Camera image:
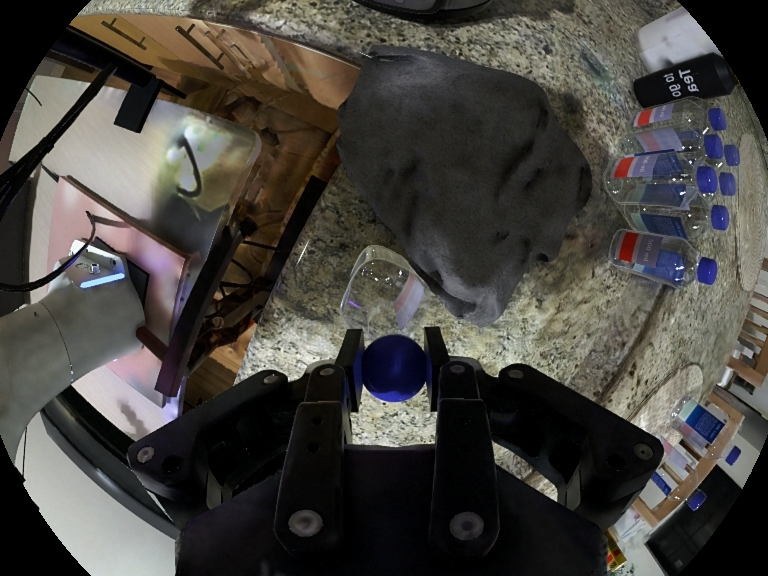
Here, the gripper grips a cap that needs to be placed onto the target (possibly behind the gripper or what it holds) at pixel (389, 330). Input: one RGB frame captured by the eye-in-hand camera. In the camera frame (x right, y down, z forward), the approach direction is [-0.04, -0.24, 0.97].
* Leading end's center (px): [394, 364]
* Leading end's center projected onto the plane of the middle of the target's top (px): [390, 339]
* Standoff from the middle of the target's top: 29.9 mm
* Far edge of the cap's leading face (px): [398, 394]
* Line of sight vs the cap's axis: 7°
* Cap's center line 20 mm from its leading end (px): [394, 370]
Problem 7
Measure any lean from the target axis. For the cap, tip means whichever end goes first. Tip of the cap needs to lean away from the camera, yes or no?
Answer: No
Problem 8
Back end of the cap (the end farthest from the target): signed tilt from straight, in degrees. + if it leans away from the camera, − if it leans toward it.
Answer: -23°
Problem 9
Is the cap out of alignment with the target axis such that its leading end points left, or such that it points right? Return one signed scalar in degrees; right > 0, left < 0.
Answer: 1
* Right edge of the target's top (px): [411, 326]
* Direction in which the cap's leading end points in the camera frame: [0.03, 0.14, 0.99]
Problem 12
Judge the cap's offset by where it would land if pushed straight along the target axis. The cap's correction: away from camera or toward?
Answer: Toward the camera.
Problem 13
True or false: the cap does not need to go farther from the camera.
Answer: True
